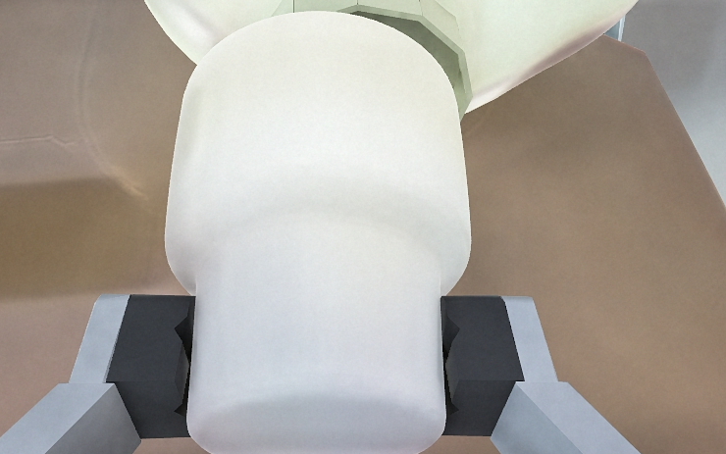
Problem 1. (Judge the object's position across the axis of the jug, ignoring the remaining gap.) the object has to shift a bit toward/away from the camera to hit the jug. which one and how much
away, 3.8 mm
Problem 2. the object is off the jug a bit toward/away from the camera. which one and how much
toward, 3.8 mm
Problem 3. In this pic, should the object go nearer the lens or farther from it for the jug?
Farther
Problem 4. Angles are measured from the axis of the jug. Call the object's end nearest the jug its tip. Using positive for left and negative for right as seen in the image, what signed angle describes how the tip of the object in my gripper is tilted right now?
-2°
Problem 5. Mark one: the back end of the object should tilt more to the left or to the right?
right
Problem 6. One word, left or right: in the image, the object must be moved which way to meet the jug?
right
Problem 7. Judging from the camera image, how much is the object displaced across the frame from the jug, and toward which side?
9.0 mm toward the left
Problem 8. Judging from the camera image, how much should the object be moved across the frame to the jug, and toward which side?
9.0 mm toward the right
